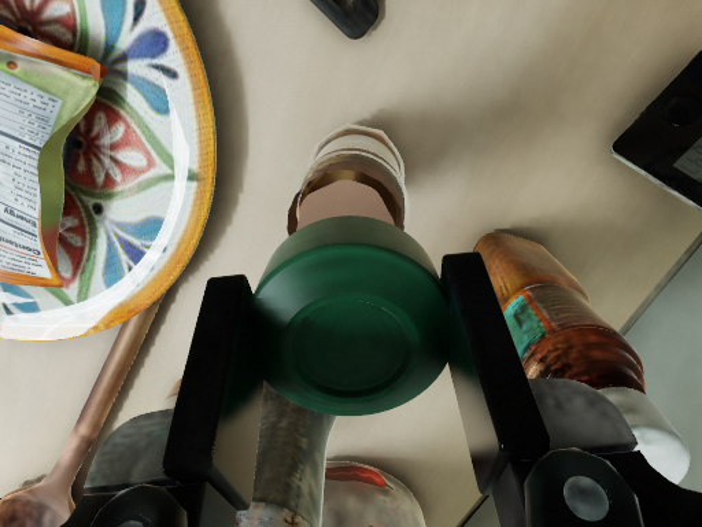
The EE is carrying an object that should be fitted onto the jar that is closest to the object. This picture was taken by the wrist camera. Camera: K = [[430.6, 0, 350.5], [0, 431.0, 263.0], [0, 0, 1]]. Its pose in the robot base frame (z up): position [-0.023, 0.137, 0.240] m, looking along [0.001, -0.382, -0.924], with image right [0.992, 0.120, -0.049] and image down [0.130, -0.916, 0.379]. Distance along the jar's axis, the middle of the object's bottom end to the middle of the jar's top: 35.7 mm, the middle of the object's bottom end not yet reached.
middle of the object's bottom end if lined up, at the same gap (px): [333, 278]
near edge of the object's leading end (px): [364, 215]
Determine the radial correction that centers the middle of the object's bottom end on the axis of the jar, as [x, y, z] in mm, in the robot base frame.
[-4.2, 4.4, 0.0]
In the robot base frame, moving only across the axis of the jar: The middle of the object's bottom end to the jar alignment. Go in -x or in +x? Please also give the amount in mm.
-x, 4.2 mm
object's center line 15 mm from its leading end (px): [350, 338]
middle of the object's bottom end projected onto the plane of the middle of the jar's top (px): [356, 244]
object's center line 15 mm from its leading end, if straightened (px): [346, 332]
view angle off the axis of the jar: 18.1°
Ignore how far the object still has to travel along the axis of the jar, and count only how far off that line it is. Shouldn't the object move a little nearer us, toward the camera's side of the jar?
Yes
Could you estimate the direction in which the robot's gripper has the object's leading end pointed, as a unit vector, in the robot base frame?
[-0.06, 0.08, -0.99]
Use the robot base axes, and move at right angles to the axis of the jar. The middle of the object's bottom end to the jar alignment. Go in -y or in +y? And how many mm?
+y, 4.4 mm
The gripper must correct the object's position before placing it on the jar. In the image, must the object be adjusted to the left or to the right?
To the left
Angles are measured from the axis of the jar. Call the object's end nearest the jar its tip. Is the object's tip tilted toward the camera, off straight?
Yes.
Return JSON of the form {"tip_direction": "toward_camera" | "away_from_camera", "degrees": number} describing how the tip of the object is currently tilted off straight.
{"tip_direction": "toward_camera", "degrees": 4.5}
